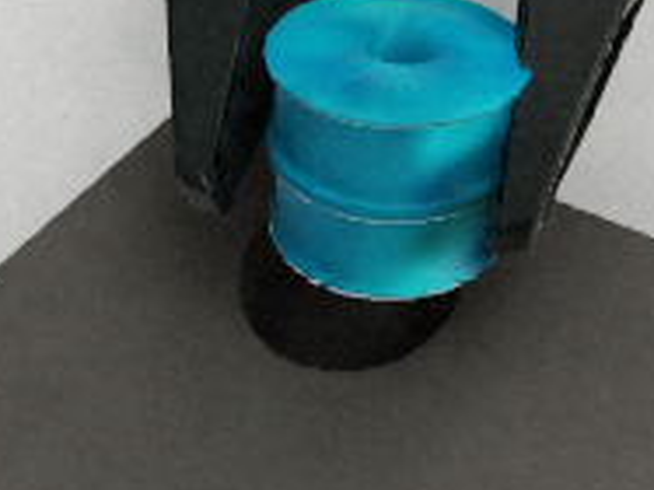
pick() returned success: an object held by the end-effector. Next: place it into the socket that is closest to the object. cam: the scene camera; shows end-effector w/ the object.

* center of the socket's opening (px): [353, 266]
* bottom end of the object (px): [392, 209]
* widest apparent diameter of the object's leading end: 242 px
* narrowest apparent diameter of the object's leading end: 161 px
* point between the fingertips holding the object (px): [373, 225]
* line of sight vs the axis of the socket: 36°
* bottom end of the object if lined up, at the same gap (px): [351, 189]
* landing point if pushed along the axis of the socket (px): [391, 285]
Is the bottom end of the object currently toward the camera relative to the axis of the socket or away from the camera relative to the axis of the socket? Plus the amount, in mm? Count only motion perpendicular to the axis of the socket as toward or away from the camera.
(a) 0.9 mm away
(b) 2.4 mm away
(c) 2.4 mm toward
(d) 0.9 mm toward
c
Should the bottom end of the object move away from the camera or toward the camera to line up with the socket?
away
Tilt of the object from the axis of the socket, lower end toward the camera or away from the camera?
toward
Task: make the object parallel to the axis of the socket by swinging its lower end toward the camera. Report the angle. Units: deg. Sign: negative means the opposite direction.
-9
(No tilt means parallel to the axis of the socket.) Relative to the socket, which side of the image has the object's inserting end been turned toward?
Left
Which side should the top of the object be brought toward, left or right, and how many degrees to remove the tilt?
Left, 2°
